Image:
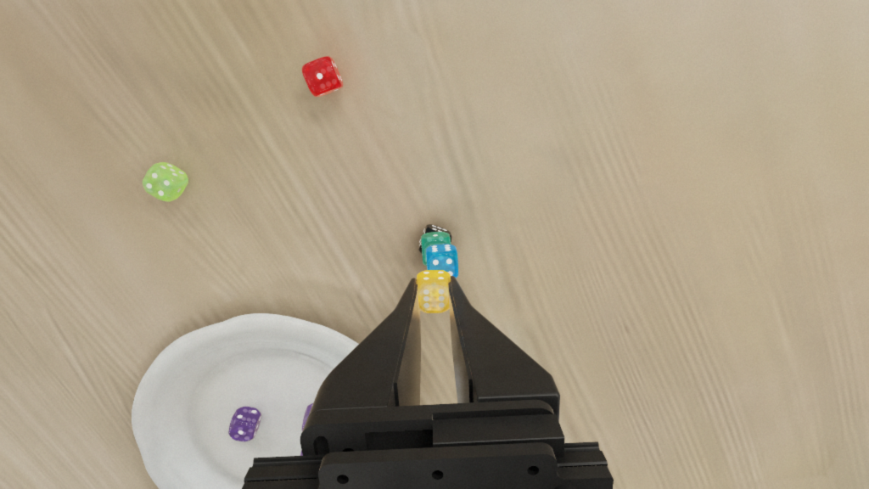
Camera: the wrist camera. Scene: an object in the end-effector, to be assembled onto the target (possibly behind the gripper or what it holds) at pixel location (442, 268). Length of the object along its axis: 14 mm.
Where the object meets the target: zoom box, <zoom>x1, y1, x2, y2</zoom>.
<zoom>390, 220, 490, 320</zoom>
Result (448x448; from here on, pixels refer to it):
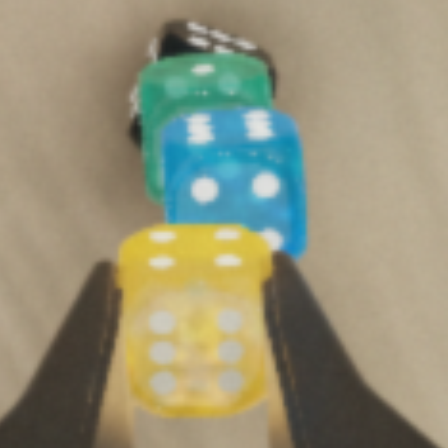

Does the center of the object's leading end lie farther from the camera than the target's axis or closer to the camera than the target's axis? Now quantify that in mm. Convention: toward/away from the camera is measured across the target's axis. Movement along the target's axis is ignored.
farther, 3.6 mm

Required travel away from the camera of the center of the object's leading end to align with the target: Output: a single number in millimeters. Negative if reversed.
-3.6

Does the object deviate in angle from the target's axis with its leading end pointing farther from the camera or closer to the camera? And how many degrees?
closer, 1°
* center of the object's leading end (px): [196, 286]
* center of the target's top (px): [236, 215]
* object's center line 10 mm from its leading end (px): [196, 332]
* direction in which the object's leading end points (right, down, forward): [0.00, -0.33, 0.94]
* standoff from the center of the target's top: 8.0 mm
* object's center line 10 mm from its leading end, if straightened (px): [200, 329]
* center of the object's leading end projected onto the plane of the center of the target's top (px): [193, 255]
